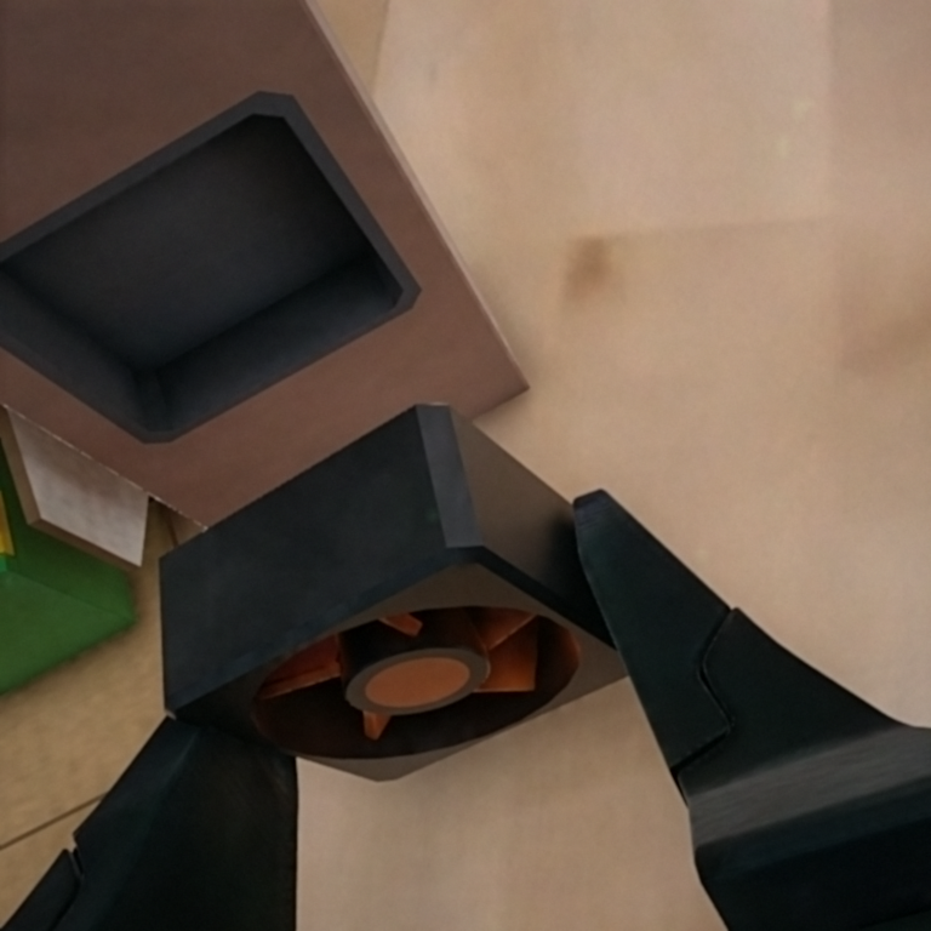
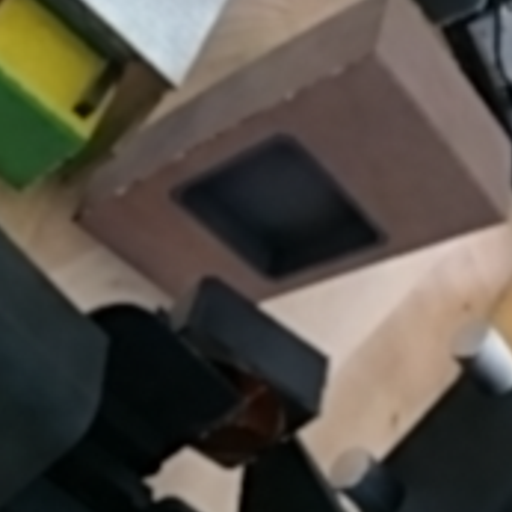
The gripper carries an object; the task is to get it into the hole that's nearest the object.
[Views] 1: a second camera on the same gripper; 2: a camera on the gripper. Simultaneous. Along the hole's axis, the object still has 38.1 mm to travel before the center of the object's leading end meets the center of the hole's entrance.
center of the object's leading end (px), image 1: (391, 544)
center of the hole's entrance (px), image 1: (207, 296)
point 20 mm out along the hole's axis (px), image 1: (249, 415)
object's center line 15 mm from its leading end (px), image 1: (412, 651)
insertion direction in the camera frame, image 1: [-0.37, -0.80, 0.46]
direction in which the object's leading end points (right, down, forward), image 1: [-0.20, -0.79, 0.58]
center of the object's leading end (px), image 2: (228, 352)
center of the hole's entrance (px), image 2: (277, 216)
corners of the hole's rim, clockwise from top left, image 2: (172, 195), (285, 137), (384, 240), (271, 280)
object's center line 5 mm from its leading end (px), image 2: (224, 366)
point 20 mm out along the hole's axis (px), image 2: (260, 271)
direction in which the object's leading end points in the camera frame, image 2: [0.16, -0.73, 0.67]
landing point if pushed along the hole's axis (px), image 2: (261, 245)
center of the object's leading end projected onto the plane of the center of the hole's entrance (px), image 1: (300, 317)

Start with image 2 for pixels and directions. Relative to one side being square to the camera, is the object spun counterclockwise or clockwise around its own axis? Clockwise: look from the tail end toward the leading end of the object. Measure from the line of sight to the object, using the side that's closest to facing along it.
clockwise

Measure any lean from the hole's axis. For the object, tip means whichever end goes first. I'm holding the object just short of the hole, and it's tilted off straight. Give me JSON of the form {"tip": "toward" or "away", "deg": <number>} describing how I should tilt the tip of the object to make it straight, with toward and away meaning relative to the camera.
{"tip": "toward", "deg": 12}

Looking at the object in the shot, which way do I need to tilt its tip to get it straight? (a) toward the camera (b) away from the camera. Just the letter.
a

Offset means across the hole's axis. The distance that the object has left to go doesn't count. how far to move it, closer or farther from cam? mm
closer, 14.9 mm

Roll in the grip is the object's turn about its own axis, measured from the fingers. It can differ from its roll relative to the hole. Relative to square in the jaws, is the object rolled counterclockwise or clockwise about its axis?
counterclockwise

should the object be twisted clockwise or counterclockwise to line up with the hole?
clockwise

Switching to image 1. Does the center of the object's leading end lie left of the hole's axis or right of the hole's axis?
right

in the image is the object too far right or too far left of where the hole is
too far right
